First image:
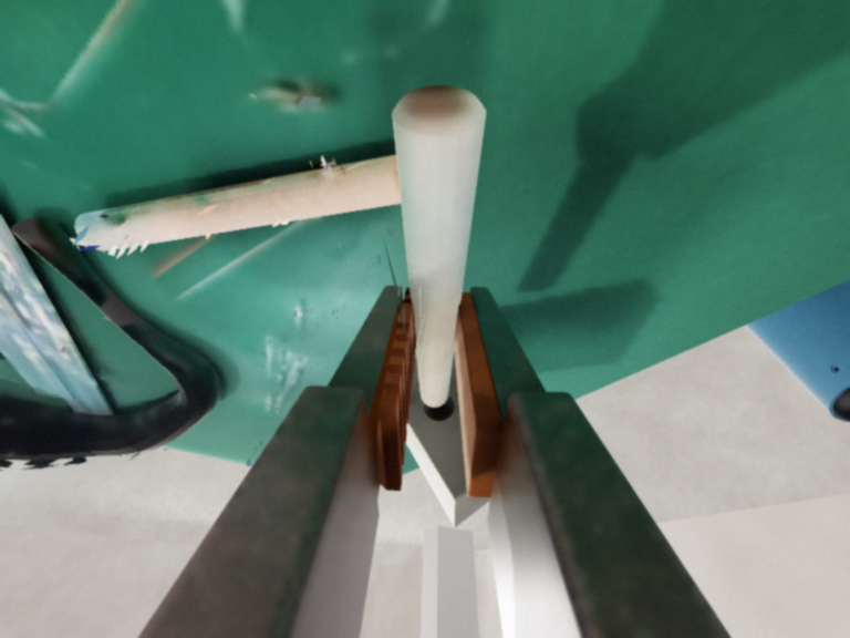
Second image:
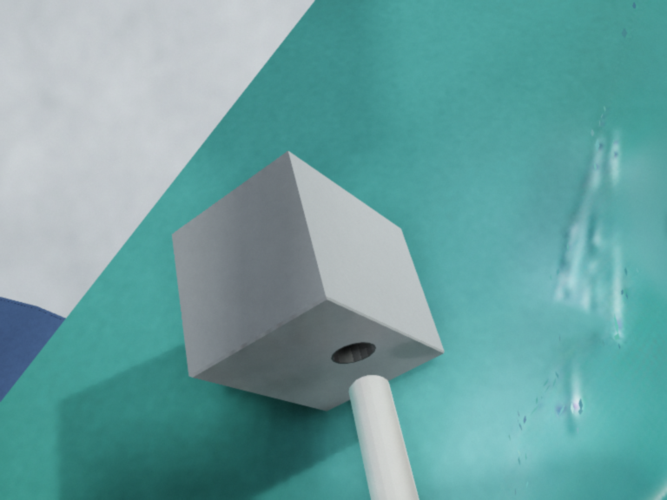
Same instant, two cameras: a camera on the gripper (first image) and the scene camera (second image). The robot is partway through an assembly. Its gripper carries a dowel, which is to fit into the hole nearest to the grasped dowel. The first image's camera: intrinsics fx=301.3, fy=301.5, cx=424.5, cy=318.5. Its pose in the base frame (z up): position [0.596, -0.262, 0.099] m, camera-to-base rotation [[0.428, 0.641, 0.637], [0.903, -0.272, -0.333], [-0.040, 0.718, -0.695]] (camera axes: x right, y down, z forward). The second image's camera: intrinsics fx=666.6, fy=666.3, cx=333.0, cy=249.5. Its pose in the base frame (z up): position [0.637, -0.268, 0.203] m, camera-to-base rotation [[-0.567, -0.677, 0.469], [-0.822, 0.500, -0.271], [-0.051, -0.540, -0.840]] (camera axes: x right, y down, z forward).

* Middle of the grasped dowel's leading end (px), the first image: [434, 394]
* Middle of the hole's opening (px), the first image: [439, 406]
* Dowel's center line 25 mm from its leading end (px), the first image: [434, 367]
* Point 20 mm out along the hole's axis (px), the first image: [437, 379]
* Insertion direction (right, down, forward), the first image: [0.07, 0.70, 0.71]
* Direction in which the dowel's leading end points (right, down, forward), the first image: [0.02, 0.54, 0.84]
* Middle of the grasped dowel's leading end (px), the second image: [368, 384]
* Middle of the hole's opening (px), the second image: [353, 353]
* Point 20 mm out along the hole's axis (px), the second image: [373, 425]
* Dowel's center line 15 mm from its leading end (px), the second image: [380, 436]
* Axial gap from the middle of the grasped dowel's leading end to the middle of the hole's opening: 9.4 mm
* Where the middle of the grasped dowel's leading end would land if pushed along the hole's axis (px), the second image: [359, 352]
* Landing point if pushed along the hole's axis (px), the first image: [435, 406]

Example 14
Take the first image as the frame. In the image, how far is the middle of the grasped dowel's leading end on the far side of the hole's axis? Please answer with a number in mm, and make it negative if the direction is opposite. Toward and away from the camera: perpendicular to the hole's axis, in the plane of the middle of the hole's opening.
0.3

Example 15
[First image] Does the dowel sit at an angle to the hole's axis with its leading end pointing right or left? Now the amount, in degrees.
Left, 2.1°

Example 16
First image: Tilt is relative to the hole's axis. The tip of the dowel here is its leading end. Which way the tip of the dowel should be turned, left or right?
It should be turned to the right.

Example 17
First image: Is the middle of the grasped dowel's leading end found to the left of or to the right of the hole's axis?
Left

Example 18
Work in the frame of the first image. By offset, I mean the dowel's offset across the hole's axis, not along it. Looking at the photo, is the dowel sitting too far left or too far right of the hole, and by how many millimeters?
Too far left, 1.5 mm

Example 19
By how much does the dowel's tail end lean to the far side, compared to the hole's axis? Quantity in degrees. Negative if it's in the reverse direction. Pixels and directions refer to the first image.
-11.6

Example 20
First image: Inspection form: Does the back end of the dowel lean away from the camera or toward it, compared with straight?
The back end leans 11.6° toward the camera.

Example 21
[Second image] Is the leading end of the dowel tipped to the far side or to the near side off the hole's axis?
Far side

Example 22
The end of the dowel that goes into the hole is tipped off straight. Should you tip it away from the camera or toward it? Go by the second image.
toward
